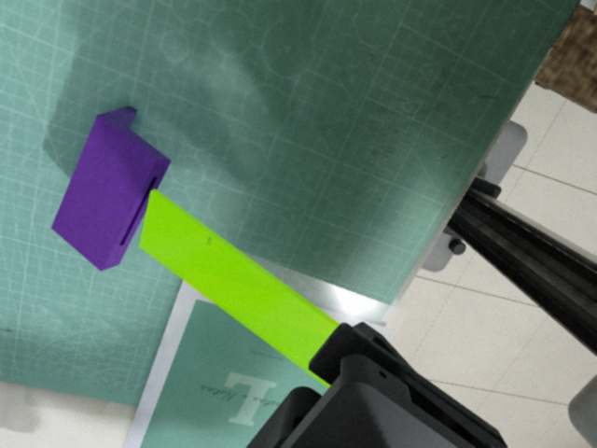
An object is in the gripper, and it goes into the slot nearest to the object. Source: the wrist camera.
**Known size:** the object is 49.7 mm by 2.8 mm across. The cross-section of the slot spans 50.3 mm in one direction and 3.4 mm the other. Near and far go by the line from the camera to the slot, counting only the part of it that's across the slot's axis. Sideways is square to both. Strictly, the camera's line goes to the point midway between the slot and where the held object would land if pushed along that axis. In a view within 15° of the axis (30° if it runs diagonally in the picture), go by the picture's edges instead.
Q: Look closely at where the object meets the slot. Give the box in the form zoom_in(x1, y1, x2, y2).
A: zoom_in(120, 140, 370, 390)
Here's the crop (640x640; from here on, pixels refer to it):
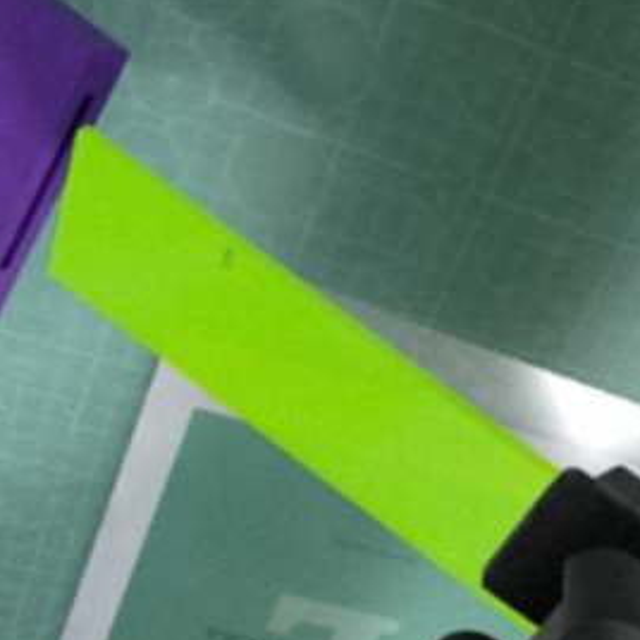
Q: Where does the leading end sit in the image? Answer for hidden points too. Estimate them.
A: [65, 203]
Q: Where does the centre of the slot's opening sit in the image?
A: [44, 185]
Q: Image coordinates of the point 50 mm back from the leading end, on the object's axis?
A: [240, 333]
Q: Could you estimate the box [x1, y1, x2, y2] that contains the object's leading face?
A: [47, 124, 86, 272]
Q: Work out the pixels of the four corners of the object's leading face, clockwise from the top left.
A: [76, 129], [86, 124], [55, 266], [47, 272]
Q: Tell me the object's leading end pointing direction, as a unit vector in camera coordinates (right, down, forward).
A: [-0.81, -0.58, 0.06]
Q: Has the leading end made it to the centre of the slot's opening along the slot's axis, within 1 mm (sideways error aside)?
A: no
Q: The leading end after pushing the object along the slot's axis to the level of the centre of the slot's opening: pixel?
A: [44, 186]
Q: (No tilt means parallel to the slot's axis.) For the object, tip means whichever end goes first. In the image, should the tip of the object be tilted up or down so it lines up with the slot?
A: up
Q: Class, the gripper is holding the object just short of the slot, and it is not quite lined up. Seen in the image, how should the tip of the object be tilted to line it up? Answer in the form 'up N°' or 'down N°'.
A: up 3°
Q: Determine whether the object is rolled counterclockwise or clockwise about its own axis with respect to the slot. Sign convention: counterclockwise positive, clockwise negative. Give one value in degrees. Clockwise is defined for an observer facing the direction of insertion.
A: 22
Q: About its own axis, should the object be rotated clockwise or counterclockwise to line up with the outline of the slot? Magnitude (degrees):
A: clockwise, 22°
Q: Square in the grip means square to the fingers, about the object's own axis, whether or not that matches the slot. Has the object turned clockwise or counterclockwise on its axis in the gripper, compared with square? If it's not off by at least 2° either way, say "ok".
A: counterclockwise
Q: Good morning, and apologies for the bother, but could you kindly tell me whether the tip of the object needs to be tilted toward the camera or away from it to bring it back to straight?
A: Away
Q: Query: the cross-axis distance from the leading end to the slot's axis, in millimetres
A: 0 mm
